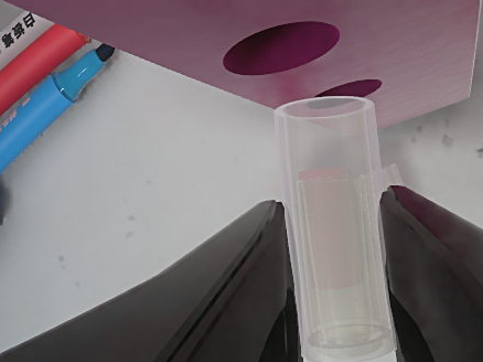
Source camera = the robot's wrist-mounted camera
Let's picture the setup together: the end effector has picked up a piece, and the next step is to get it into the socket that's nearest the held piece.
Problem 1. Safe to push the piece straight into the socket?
Not yet. Swing the piece's tail end 11.3° right, pivoting on its leading end. Move the piece 4 mm left and 9 mm towards the camera. Then push it straight in.
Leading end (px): (324, 108)
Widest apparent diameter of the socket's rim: 120 px
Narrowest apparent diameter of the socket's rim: 45 px
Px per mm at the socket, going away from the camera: 2.7
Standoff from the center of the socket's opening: 7 mm
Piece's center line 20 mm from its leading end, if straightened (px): (363, 237)
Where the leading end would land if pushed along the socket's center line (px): (311, 64)
